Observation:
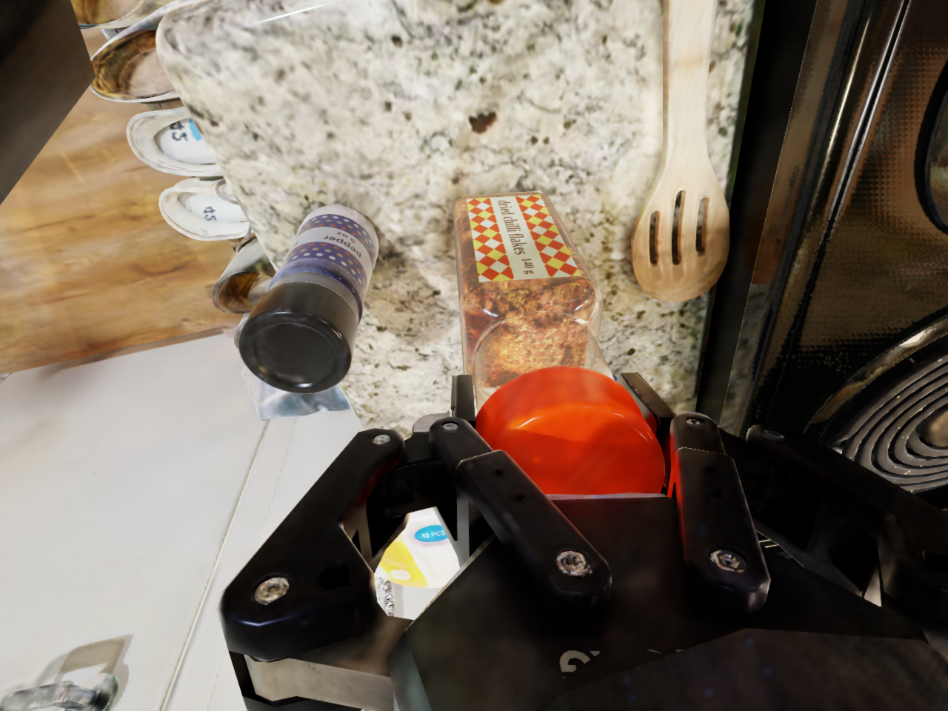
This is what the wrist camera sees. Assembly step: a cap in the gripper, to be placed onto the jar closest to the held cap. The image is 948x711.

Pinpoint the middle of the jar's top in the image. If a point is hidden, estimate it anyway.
(546, 403)
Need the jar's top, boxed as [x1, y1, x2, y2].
[477, 348, 616, 448]
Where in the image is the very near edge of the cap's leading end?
(534, 369)
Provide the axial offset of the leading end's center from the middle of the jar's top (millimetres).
18
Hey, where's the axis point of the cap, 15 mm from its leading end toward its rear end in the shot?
(564, 471)
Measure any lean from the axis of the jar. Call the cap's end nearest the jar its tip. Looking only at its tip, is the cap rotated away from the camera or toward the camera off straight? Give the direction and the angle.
Away from the camera, 14°
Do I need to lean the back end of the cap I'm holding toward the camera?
No.
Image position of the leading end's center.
(555, 441)
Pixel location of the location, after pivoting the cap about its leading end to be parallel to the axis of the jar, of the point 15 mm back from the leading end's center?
(566, 479)
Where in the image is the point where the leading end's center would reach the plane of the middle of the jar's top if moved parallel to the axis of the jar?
(544, 403)
